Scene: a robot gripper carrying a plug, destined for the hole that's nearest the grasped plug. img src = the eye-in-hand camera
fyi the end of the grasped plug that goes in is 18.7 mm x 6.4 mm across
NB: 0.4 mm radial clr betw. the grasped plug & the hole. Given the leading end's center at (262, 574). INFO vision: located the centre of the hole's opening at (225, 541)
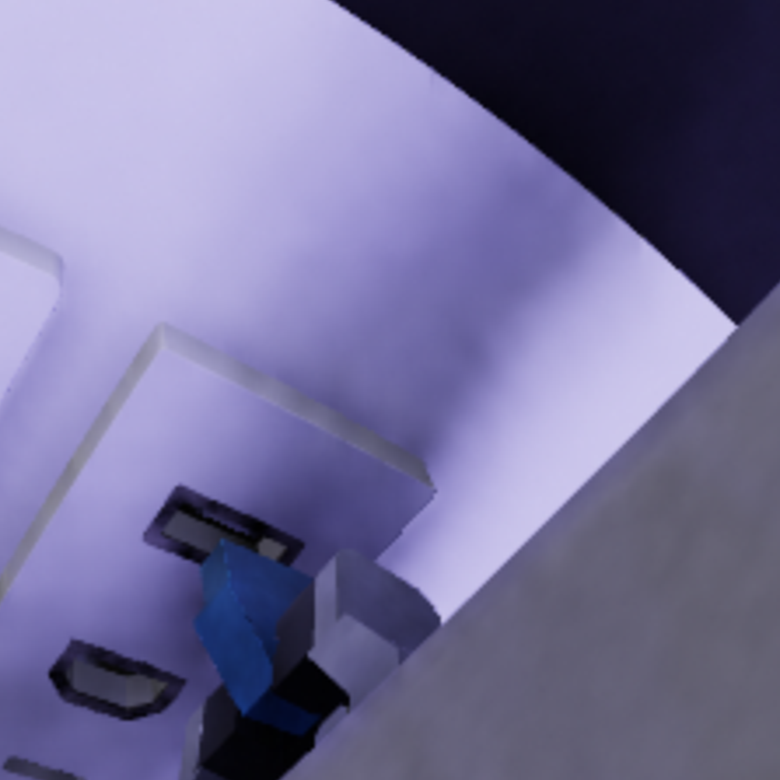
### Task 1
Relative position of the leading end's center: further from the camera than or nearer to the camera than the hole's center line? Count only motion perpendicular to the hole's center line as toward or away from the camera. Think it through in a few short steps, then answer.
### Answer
Leading end at (262, 574), hole at (225, 541)
Gap along the axis ≈ 7.8 mm
Pushed straight in, it lands at (256, 542)
Its miss has a component of 6.9 px further from the camera
Scale that way ≈ 4.9 px/mm
Offset = 6.9 / 4.9 = 1.4 mm
Answer: further
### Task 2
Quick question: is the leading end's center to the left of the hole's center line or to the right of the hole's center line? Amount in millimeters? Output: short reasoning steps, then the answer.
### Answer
Leading end at (262, 574), hole at (225, 541)
Gap along the axis ≈ 7.8 mm
Pushed straight in, it lands at (256, 542)
Its miss has a component of 30.6 px to the right
Scale that way ≈ 6.36 px/mm
Offset = 30.6 / 6.36 = 4.8 mm
Answer: right, 4.8 mm
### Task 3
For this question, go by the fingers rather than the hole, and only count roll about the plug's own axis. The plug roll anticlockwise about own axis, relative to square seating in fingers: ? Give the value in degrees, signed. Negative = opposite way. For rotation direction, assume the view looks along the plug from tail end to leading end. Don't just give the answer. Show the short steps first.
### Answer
Across its leading end, its midline runs from (210, 553) to (311, 595)
Square in the fingers, that would run from (211, 552) to (311, 595)
So it's rolled about 1° anticlockwise
Answer: 1
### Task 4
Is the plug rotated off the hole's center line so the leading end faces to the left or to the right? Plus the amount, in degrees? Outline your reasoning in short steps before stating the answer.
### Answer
Leading end at (262, 574)
20 mm back along its center line: (282, 670)
If it were straight, that would be at (280, 669)
The difference has a component of 2.0 px to the right
At about 7.26 px/mm, that's 2.0 / 7.26 = 0.3 mm
Its tail end leans asin(0.3 / 20) = 1° that way, so its leading end points to the left
Answer: left, 1°
